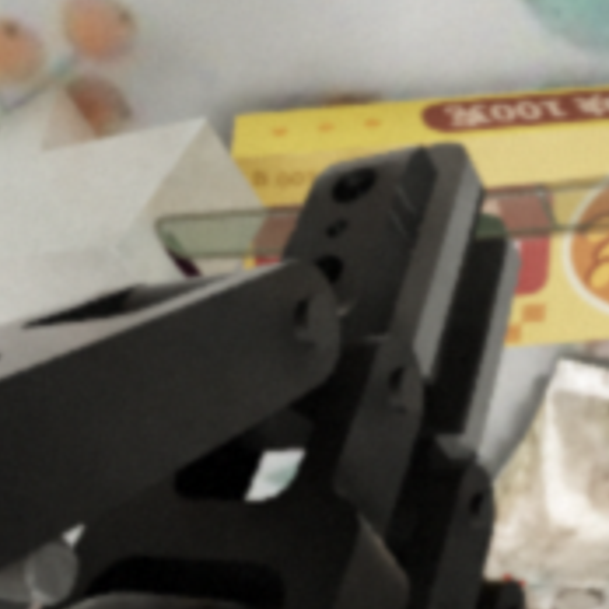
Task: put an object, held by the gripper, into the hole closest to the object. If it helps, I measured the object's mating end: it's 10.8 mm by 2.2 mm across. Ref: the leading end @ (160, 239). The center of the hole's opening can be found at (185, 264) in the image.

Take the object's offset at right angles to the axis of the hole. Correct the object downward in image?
Yes

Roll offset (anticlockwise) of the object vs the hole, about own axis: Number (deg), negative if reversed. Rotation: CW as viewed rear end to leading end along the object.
+2.6

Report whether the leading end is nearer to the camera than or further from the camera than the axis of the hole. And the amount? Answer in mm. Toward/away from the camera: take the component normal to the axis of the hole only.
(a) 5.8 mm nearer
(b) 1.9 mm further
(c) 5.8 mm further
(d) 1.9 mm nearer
a

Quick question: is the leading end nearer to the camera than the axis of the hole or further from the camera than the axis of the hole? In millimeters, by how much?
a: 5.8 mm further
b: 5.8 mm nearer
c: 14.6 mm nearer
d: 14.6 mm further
b

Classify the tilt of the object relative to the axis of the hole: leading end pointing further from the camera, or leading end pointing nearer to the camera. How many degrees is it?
nearer, 0.7°
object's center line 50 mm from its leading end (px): (406, 218)
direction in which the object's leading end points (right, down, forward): [-0.68, 0.09, 0.72]

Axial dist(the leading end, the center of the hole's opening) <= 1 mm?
yes
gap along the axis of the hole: 0.2 mm
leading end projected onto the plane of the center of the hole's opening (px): (160, 239)
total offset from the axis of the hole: 7.5 mm
